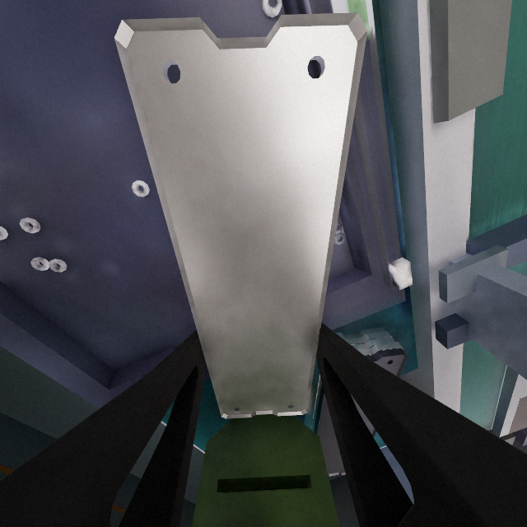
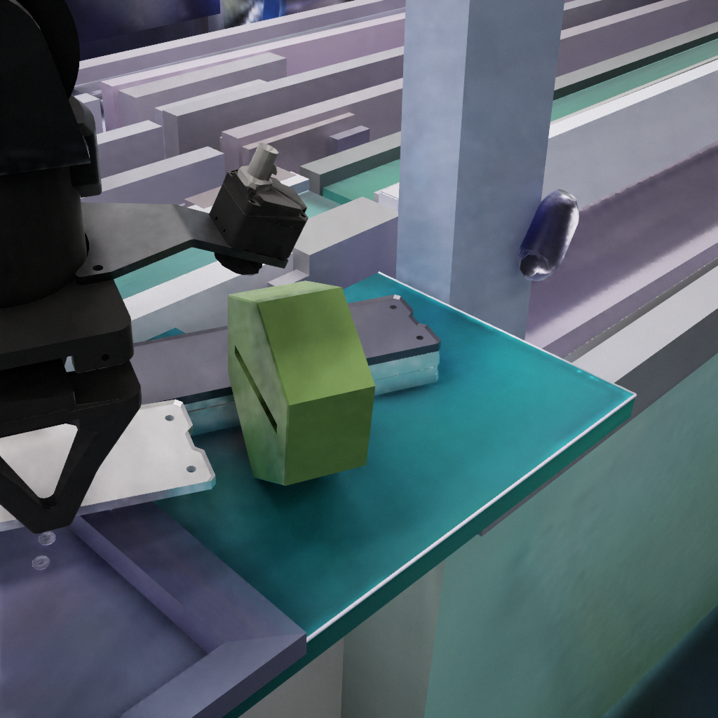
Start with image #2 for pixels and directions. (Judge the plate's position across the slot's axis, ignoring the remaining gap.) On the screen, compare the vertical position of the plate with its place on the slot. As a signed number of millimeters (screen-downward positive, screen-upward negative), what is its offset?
+16 mm

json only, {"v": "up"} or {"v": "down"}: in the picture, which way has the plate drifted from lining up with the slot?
{"v": "down"}

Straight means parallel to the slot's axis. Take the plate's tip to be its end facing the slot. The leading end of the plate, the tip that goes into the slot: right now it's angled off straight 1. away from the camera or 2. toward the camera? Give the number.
1

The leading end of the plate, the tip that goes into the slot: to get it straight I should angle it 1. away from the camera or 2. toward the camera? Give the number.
2

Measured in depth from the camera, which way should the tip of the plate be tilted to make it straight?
Toward the camera

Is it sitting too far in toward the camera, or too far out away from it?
Too far out away from it

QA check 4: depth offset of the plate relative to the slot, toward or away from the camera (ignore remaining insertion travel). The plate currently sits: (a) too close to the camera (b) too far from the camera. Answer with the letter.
b

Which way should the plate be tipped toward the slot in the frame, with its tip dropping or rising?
rising
